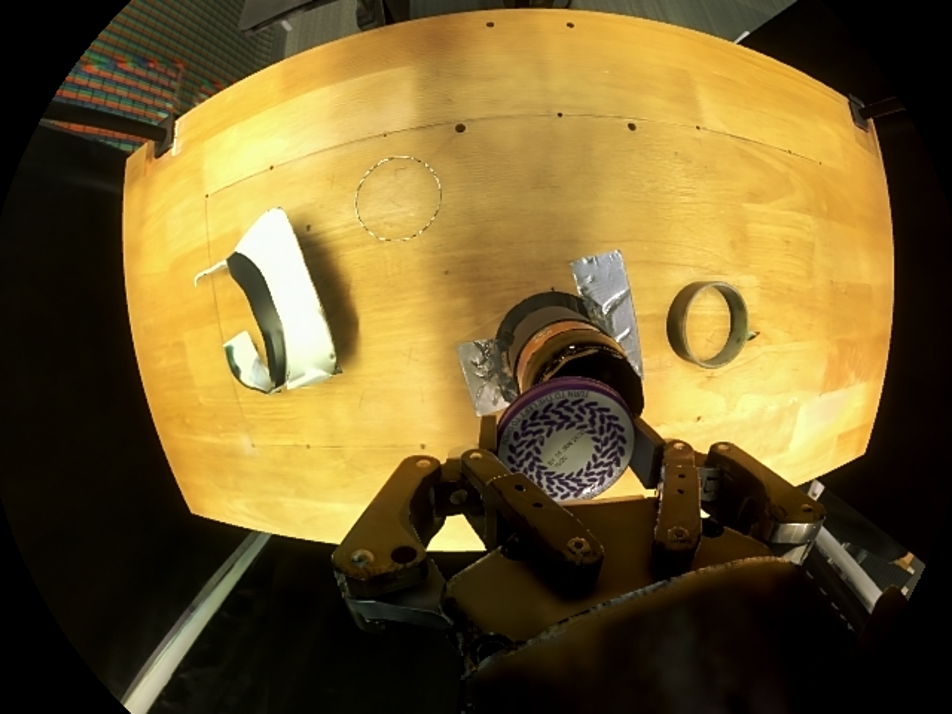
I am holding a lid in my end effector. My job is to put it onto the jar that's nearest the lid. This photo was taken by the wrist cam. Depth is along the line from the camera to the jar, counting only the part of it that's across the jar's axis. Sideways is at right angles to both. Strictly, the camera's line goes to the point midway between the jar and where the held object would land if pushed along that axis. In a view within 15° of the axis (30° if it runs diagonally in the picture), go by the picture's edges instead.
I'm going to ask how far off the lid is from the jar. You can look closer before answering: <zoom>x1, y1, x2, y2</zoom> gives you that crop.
<zoom>420, 300, 690, 570</zoom>
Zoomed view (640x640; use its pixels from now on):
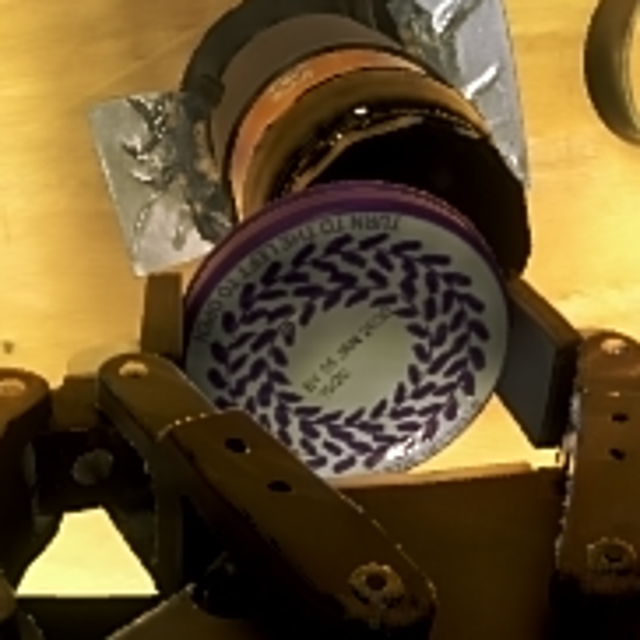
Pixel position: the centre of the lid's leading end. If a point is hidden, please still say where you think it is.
[343, 338]
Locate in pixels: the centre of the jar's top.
[410, 255]
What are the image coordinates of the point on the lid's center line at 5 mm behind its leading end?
[347, 352]
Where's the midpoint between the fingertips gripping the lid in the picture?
[330, 302]
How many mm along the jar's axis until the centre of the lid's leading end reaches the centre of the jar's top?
22.6 mm
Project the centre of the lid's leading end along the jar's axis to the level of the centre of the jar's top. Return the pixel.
[325, 289]
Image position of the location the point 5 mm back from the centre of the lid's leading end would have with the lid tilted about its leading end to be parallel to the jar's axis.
[348, 350]
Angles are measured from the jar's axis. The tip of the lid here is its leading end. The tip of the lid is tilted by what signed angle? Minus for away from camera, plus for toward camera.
+4°
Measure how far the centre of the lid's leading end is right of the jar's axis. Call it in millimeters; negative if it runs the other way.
-20.1
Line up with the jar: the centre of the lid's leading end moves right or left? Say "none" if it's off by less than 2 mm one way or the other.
Right
